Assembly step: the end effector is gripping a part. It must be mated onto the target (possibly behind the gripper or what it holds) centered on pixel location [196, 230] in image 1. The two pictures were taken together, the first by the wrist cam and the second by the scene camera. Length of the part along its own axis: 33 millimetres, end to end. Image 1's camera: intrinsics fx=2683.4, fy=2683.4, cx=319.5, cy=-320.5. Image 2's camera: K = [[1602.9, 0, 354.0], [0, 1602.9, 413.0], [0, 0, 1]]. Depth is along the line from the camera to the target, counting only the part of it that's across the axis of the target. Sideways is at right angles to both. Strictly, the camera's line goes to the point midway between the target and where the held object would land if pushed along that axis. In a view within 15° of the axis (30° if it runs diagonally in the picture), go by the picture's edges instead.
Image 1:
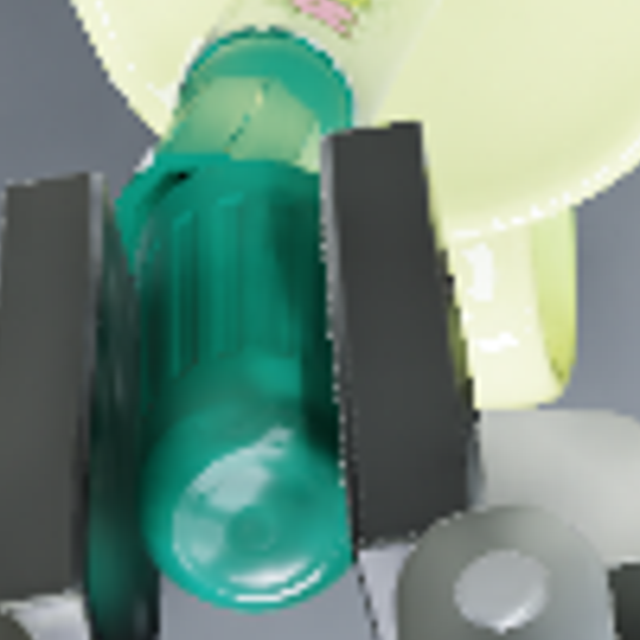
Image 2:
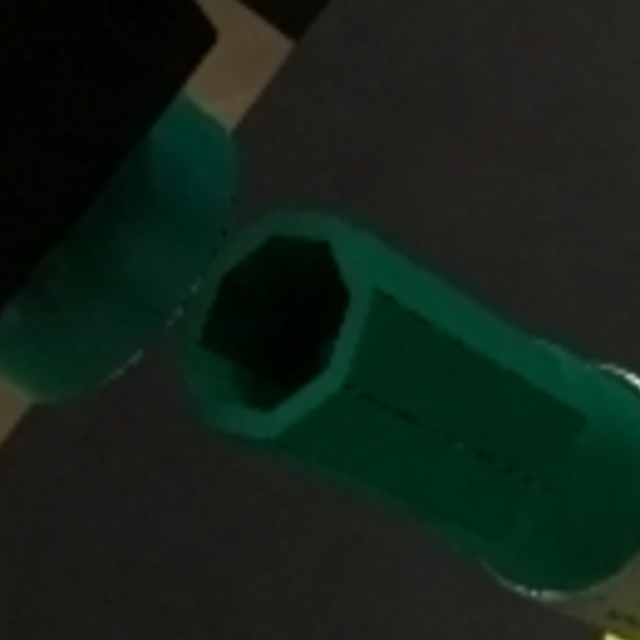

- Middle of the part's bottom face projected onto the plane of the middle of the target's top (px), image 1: (271, 234)
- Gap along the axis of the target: 6.6 mm
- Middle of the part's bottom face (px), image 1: (256, 263)
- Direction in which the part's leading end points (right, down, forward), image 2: [0.64, 0.47, 0.61]
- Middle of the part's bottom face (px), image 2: (115, 258)
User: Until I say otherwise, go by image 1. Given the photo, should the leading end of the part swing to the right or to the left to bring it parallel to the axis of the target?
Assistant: Right
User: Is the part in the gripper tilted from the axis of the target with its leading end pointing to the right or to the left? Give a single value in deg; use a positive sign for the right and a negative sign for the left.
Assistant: -13
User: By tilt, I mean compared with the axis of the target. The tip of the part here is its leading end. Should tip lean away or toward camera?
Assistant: away
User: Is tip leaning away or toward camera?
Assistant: toward
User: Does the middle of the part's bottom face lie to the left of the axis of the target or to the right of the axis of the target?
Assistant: Right
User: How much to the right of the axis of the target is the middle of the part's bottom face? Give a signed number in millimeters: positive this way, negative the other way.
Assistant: 5.0
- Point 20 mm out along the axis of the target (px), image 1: (140, 323)
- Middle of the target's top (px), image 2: (272, 322)
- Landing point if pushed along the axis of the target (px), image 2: (200, 302)
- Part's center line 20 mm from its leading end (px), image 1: (256, 411)
